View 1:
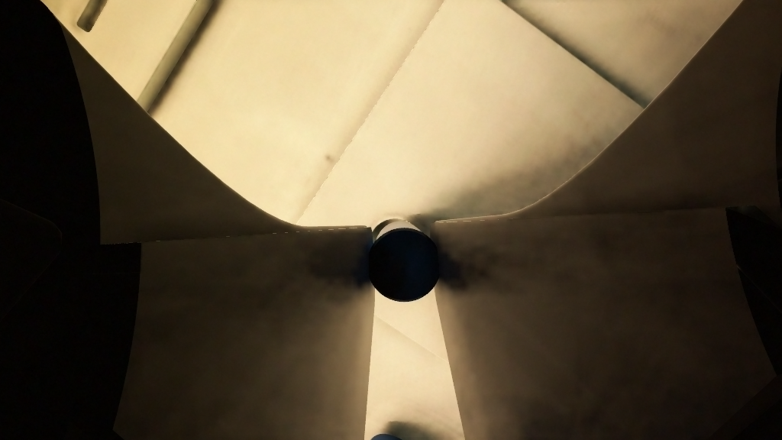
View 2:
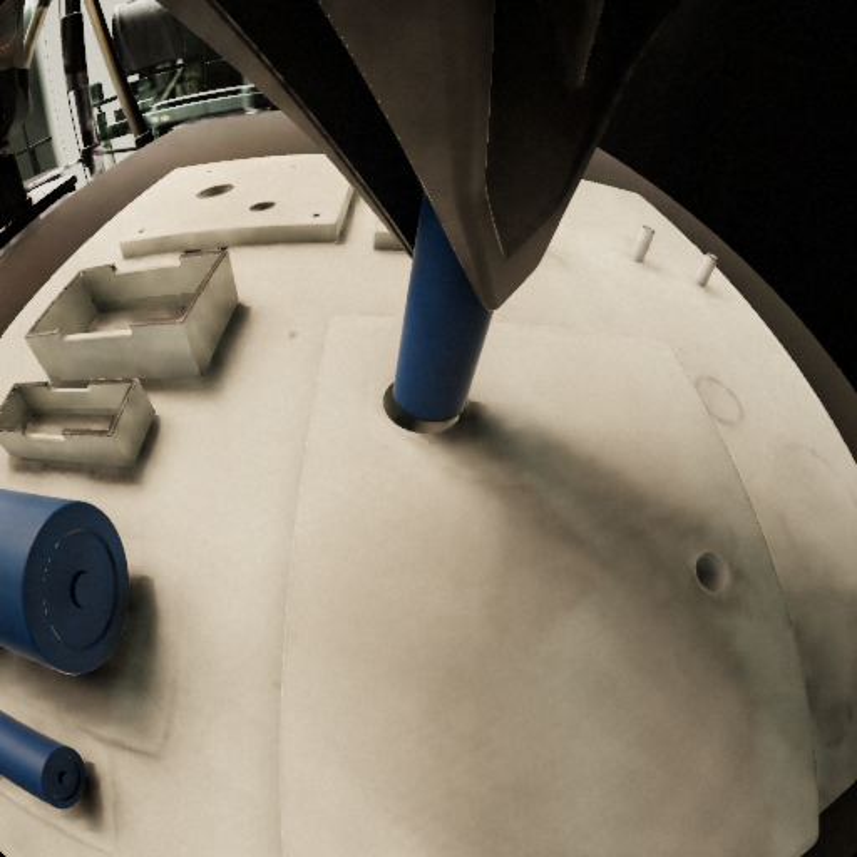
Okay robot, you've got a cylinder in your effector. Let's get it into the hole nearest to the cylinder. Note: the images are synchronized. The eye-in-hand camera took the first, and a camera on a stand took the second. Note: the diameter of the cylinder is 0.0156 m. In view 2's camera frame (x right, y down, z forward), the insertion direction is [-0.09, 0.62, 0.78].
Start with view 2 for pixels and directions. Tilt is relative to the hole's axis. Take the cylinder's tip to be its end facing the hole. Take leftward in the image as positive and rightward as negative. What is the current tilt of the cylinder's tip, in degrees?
3°
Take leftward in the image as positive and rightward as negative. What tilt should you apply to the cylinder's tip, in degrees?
-3°
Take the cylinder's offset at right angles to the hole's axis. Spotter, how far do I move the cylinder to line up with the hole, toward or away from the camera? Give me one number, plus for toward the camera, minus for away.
-1 mm
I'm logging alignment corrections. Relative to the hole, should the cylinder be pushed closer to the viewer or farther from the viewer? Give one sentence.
It should be pushed farther from the viewer.
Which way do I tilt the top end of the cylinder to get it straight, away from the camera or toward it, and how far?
Toward the camera, 5 degrees
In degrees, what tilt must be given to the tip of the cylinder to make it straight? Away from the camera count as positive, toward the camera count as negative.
+5°
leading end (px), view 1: [400, 245]
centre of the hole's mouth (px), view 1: [395, 244]
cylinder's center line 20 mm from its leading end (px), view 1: [401, 251]
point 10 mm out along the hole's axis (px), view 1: [396, 250]
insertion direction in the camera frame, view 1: [-0.01, -0.12, 0.99]
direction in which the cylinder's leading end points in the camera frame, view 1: [0.00, -0.03, 1.00]
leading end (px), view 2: [429, 397]
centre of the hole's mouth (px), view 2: [422, 401]
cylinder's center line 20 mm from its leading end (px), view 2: [446, 318]
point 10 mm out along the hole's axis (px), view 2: [426, 368]
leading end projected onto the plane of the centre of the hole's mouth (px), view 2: [427, 405]
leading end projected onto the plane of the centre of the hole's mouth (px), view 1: [399, 243]
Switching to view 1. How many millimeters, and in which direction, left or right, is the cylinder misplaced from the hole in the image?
2 mm, right
